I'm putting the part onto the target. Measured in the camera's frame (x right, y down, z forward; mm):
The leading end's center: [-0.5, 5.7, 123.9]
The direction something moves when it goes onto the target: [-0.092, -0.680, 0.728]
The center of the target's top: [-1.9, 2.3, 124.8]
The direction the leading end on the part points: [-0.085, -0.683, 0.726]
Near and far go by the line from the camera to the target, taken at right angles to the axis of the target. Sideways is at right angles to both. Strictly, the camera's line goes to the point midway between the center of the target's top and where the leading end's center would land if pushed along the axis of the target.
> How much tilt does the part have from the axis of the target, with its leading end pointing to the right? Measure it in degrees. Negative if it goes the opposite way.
0.4

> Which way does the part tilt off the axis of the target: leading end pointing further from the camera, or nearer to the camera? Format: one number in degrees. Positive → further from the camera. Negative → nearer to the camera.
-0.2

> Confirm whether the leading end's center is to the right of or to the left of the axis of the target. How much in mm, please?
Right, 1.0 mm

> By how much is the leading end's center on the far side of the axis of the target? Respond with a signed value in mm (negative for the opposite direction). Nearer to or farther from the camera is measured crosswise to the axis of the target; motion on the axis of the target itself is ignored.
1.9
